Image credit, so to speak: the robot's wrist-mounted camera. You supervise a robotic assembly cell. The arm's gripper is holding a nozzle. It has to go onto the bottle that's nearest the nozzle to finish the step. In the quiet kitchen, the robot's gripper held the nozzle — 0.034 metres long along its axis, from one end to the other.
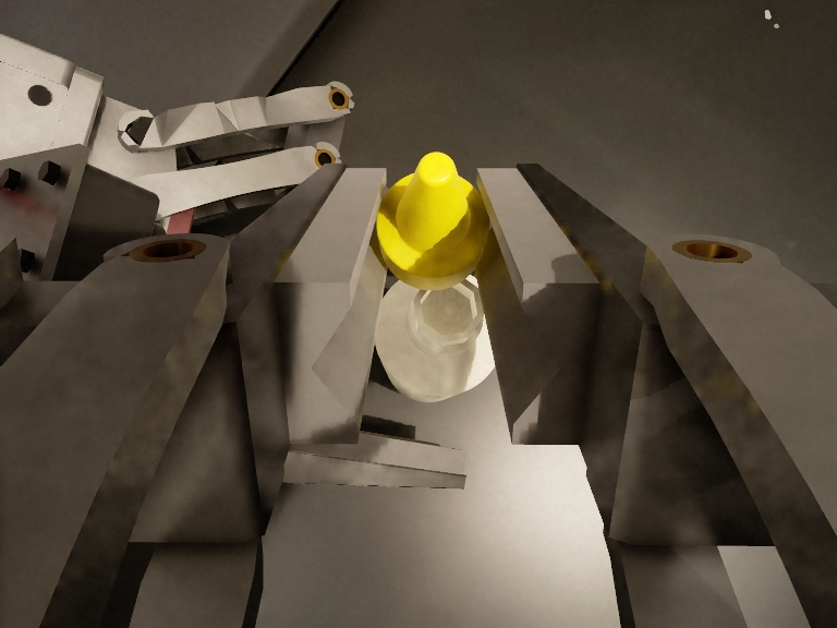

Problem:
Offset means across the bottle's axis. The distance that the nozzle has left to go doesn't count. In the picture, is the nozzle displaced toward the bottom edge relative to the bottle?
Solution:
No
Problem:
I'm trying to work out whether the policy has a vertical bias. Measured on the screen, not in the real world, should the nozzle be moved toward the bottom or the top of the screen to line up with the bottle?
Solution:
Bottom
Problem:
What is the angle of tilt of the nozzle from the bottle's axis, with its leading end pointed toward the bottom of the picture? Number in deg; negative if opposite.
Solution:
2
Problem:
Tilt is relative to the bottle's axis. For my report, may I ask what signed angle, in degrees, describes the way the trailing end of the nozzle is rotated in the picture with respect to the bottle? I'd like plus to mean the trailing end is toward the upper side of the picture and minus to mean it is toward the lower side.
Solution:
+2°
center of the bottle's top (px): (448, 306)
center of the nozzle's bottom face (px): (431, 241)
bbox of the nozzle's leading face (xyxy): [380, 192, 483, 291]
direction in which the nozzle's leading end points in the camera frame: [0.00, 0.19, 0.98]
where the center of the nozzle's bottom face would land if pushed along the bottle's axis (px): (428, 259)
